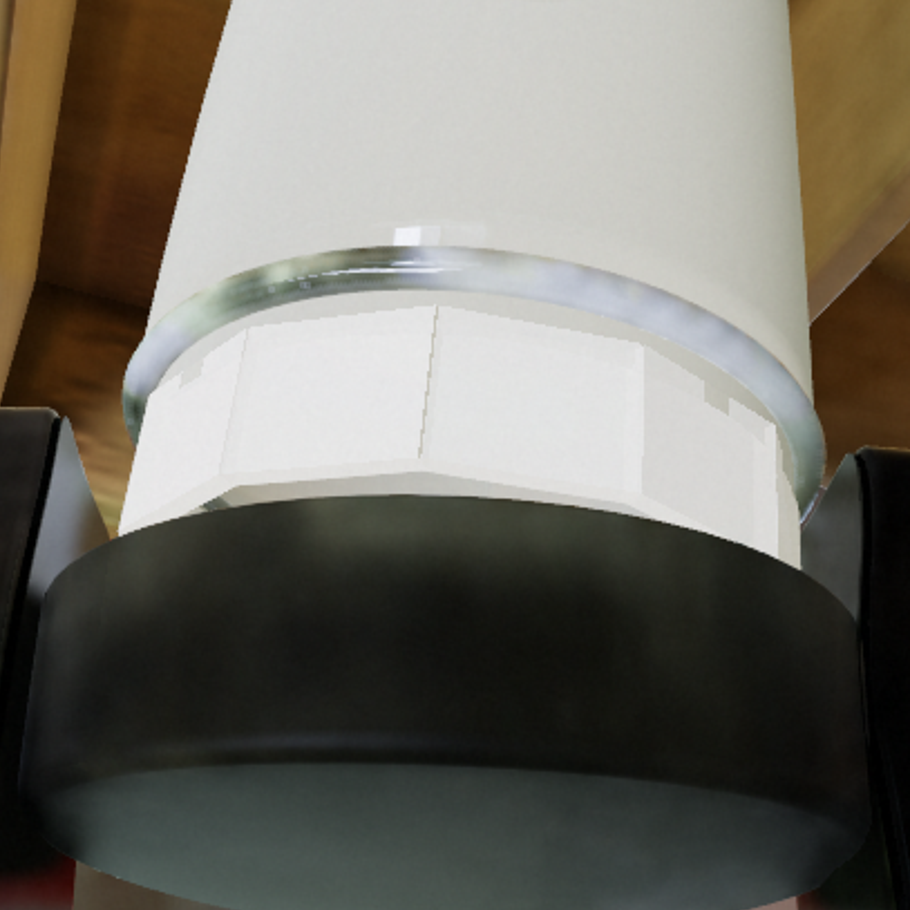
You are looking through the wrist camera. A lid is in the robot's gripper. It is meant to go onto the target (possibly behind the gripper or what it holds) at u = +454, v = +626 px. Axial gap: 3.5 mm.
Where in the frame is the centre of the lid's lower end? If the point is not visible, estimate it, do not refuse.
(449, 666)
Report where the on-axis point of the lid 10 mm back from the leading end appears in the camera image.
(444, 820)
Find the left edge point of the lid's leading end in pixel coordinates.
(50, 642)
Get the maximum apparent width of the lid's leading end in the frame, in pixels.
815 px
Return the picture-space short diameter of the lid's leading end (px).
284 px
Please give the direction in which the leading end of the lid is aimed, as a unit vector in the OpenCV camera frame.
[0.03, -0.82, 0.57]
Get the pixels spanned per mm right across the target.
15.4
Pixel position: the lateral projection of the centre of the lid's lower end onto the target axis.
(449, 676)
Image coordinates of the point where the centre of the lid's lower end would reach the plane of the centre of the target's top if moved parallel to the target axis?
(454, 615)
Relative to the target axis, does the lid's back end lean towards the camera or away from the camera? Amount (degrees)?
Away, 1°
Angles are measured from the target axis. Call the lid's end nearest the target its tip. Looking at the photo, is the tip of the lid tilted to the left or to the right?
To the left.
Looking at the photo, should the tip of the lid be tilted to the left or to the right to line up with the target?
To the right.
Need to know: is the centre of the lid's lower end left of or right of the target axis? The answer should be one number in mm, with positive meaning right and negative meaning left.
-0.1
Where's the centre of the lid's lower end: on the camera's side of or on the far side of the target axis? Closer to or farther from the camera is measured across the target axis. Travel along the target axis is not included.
Camera's side
